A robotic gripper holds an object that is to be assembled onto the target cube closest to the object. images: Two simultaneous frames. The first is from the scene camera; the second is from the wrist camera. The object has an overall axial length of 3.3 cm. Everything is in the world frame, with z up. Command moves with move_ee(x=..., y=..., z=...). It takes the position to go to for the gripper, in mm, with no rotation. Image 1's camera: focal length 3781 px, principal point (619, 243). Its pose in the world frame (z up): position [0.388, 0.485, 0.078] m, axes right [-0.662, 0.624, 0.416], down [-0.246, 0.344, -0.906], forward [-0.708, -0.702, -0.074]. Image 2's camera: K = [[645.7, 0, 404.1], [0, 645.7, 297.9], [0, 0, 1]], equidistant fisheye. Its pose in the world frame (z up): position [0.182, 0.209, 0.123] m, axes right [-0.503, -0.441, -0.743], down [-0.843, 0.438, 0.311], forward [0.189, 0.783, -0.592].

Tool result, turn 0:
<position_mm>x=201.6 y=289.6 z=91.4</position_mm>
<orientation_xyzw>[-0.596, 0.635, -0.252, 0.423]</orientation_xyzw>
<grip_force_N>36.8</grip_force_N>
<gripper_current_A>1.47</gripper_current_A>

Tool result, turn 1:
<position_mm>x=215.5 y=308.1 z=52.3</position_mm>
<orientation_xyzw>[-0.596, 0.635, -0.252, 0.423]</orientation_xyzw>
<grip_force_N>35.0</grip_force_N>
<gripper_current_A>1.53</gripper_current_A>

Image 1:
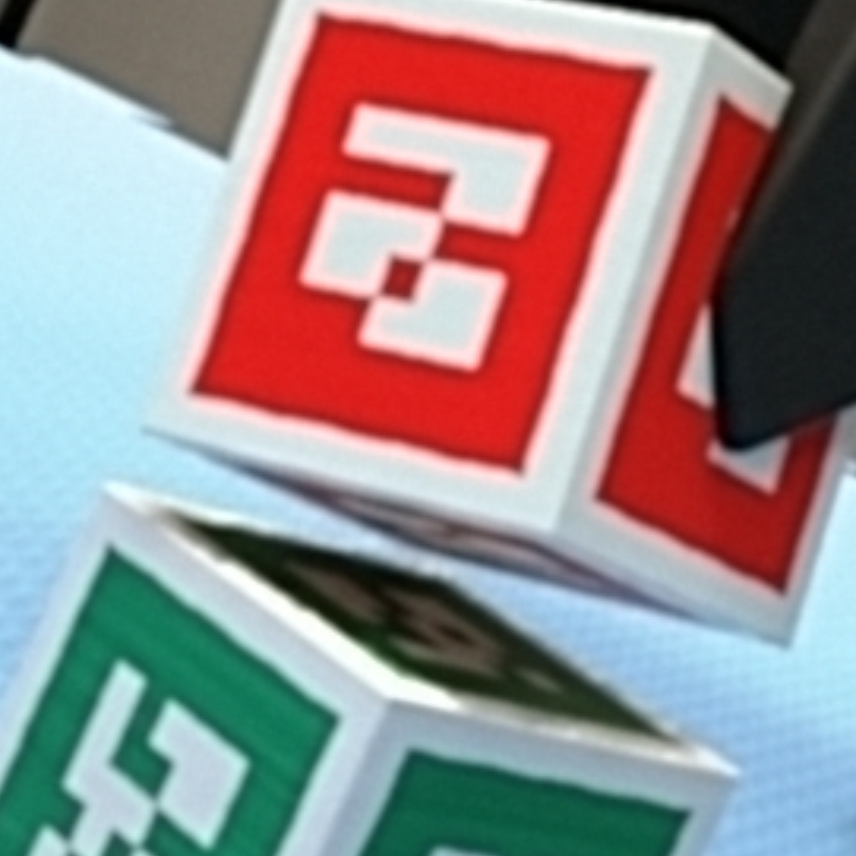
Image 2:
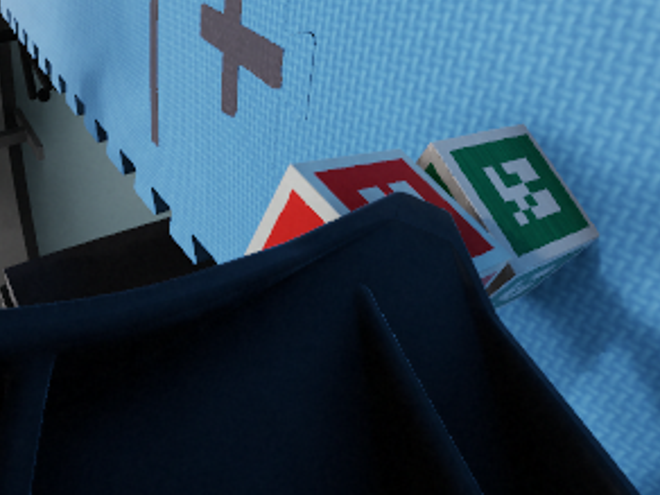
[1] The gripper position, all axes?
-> x=215.5 y=308.1 z=52.3
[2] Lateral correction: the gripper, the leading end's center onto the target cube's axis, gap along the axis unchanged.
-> move_ee(x=216.2, y=308.1, z=52.3)
